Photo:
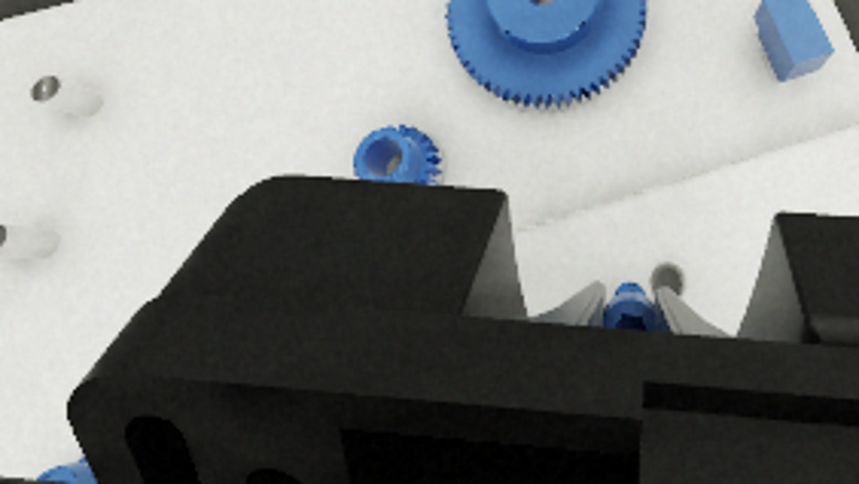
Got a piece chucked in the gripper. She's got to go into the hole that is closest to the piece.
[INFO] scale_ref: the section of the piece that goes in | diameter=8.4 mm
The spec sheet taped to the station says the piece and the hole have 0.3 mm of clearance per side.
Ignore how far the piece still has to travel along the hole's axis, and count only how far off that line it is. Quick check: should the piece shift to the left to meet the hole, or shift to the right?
It should shift to the right.

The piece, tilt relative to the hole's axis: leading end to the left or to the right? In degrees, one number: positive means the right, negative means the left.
1

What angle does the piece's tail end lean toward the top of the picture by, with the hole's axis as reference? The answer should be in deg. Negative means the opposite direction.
-12

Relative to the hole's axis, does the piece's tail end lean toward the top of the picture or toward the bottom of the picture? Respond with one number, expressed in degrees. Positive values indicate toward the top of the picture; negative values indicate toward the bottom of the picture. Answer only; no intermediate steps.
-12

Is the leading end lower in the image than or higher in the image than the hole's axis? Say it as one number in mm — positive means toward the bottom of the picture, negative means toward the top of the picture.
4
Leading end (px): (630, 298)
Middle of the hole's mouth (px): (668, 281)
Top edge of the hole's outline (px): (667, 262)
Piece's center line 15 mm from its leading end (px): (628, 314)
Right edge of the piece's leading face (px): (647, 298)

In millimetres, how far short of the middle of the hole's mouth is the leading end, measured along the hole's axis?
Hard to tell when looking along the axis: about 0 to 19 mm. A side view would help.
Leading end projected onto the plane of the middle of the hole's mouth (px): (630, 298)
